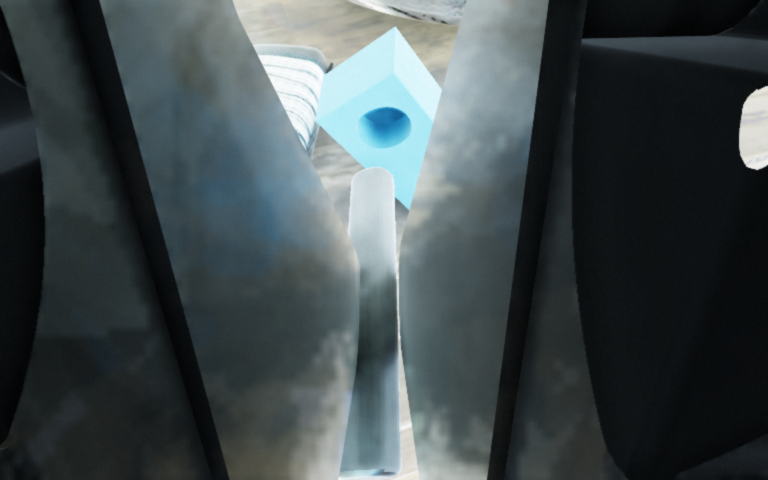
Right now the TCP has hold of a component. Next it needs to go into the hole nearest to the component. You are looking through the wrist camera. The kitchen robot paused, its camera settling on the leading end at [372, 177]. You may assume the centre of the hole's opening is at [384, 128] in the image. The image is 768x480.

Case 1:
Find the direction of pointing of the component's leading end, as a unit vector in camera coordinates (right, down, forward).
[0.00, -0.84, 0.55]

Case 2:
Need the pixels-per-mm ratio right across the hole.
3.5

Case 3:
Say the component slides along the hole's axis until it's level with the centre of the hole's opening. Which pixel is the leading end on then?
[375, 129]

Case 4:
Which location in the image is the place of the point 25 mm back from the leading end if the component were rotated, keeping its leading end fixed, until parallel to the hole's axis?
[367, 255]

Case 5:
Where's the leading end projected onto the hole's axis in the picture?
[381, 176]

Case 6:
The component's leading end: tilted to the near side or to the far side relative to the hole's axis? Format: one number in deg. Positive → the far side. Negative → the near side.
-3

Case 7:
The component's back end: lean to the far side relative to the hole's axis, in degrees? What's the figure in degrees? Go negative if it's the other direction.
3

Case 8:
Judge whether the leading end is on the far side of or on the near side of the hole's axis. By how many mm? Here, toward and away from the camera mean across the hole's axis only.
0.7 mm to the far side

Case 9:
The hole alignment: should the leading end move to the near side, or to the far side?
Near side

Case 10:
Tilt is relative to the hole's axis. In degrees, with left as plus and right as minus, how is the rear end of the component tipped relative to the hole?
-2°
